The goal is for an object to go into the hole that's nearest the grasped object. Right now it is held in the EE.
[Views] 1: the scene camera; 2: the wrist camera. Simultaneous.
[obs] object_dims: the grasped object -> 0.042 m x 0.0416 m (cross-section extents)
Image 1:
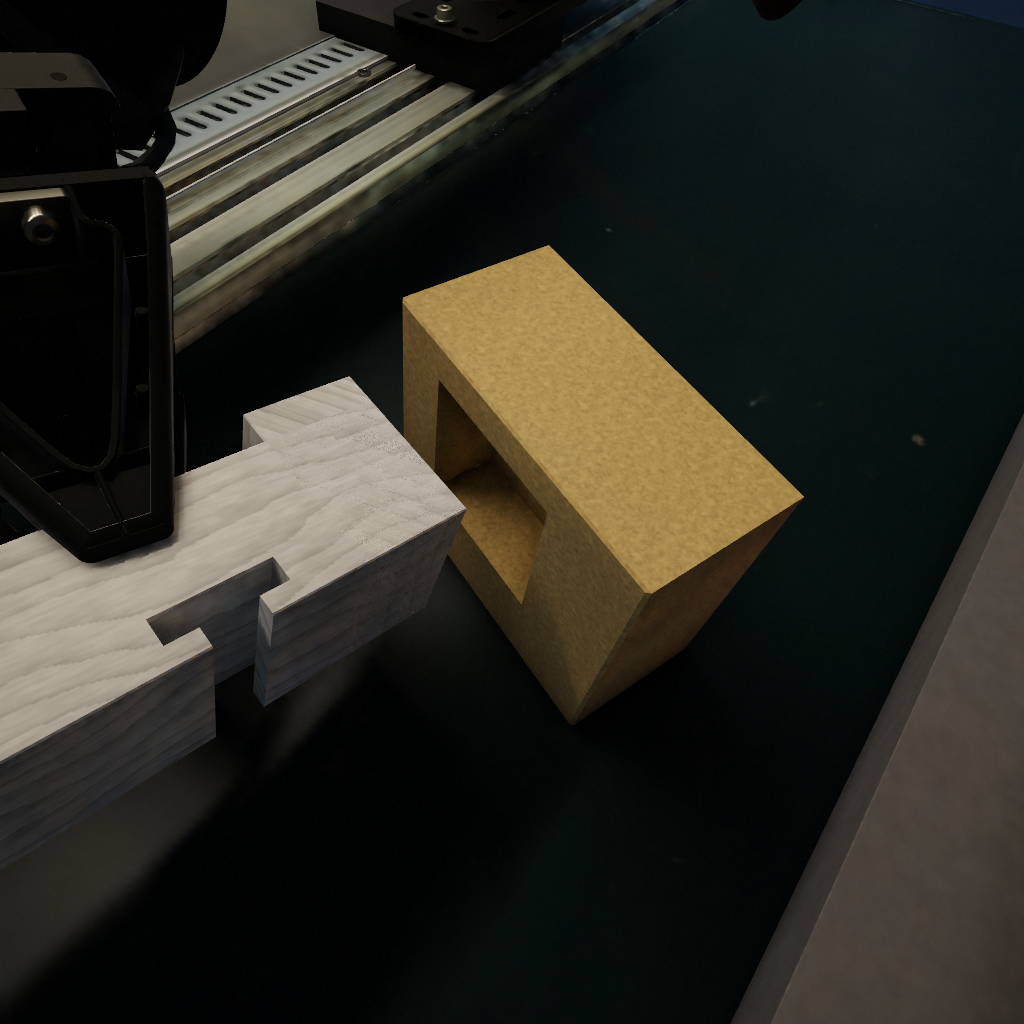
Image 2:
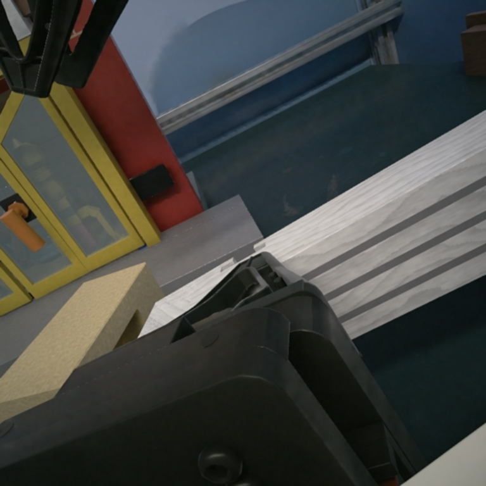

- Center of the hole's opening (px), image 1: [482, 497]
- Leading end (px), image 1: [389, 497]
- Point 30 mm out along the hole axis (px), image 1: [375, 551]
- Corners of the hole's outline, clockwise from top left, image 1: [438, 379], [547, 513], [521, 604], [433, 486]
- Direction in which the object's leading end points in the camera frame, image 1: [0.71, -0.41, 0.58]
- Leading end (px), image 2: [172, 361]
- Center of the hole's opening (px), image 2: [143, 371]
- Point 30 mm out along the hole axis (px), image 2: [198, 358]
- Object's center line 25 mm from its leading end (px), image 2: [218, 336]
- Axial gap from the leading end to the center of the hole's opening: 22 mm
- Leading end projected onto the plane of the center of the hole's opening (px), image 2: [130, 372]
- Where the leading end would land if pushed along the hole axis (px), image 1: [468, 460]
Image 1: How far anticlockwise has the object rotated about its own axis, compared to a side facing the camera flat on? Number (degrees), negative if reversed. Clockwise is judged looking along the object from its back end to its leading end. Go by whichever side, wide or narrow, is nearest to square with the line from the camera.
27
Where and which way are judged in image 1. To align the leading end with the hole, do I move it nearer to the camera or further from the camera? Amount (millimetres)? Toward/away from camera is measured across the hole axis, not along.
3 mm further
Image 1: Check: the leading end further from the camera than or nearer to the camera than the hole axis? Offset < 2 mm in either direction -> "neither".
Nearer
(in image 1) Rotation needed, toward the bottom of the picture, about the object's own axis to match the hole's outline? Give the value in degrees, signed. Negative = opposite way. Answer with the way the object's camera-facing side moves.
-4
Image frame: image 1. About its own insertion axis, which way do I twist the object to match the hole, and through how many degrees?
Counterclockwise, through 4 degrees.
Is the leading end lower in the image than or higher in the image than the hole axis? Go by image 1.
Higher
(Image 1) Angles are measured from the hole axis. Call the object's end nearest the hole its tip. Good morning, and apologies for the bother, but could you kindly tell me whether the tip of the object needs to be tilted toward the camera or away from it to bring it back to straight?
Toward
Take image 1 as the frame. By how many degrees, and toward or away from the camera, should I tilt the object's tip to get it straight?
12 degrees, toward the camera.
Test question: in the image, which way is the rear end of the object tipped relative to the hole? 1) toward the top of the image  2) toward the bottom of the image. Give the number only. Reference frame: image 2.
1
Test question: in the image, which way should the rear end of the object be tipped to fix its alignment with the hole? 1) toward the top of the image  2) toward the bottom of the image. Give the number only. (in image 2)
2
